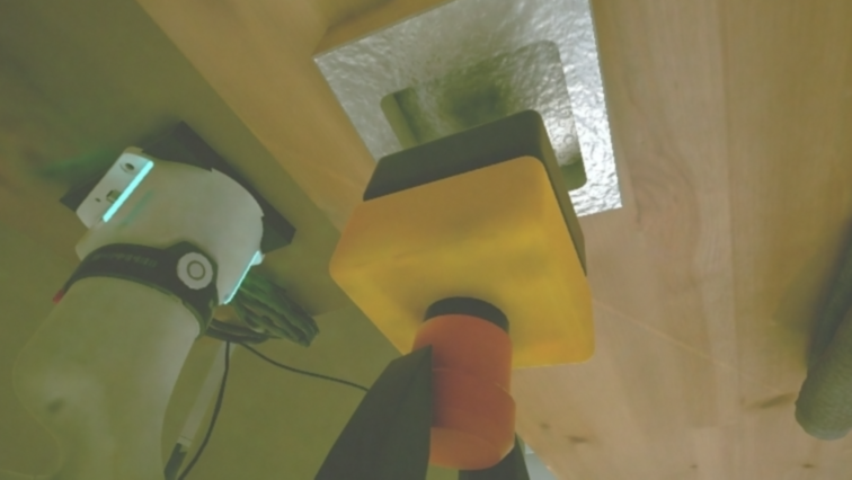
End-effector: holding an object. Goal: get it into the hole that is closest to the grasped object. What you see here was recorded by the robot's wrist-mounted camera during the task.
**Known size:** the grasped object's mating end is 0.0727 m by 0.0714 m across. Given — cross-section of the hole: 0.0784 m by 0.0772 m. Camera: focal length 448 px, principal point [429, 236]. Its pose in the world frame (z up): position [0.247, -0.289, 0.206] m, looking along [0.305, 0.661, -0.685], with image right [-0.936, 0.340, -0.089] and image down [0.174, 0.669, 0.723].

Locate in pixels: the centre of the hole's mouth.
[488, 145]
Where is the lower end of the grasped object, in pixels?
[483, 198]
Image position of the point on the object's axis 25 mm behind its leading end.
[477, 237]
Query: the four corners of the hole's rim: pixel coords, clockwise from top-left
[375, 98], [555, 34], [588, 186], [442, 221]
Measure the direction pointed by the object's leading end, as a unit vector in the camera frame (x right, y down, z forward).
[0.19, -0.69, 0.69]
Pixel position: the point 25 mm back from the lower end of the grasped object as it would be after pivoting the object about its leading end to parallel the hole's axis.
[483, 239]
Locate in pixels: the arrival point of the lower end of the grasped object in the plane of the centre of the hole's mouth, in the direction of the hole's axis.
[484, 164]
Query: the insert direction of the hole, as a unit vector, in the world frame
[0.00, 0.00, -1.00]
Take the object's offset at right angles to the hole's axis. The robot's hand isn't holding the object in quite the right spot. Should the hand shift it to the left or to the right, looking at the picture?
It should shift it to the right.
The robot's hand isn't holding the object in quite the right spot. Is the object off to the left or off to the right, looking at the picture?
It's off to the left.
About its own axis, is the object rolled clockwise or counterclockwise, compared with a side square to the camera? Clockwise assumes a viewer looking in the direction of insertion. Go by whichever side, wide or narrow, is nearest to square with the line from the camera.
Counterclockwise
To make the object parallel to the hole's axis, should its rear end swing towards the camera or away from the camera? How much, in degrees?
2° away
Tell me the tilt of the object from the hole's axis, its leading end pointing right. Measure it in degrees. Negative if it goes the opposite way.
6
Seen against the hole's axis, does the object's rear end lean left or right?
Left
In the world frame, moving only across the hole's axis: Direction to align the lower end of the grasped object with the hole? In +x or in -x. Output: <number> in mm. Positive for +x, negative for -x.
-4.8
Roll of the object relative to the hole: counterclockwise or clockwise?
Counterclockwise
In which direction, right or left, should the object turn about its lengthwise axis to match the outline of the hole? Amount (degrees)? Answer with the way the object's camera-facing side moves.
4° right
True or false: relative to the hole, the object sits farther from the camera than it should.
True
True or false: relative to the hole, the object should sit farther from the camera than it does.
False
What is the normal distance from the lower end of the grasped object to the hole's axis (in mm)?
11.3
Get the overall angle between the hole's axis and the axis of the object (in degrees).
6
